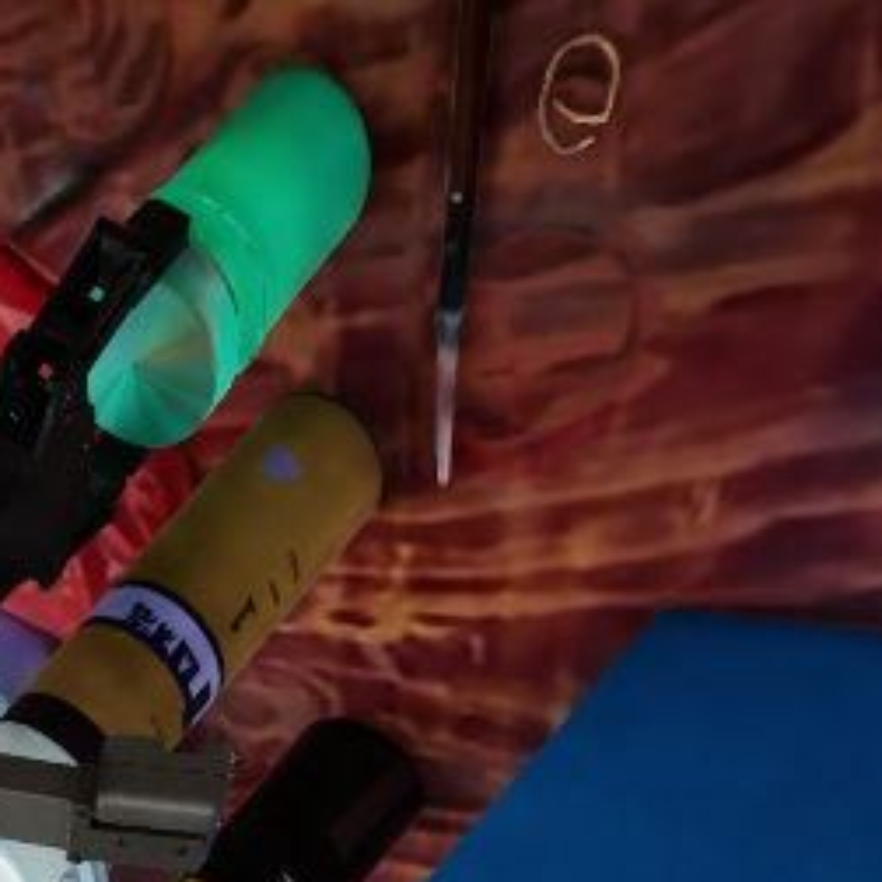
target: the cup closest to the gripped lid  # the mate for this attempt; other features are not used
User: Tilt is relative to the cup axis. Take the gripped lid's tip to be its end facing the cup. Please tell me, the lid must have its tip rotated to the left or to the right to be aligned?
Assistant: To the right.

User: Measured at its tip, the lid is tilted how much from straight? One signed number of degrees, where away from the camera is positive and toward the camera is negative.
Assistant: +2.9°

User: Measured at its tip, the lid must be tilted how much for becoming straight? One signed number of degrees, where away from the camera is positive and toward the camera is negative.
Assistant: -2.9°

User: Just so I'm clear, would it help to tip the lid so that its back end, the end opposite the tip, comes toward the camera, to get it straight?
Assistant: No
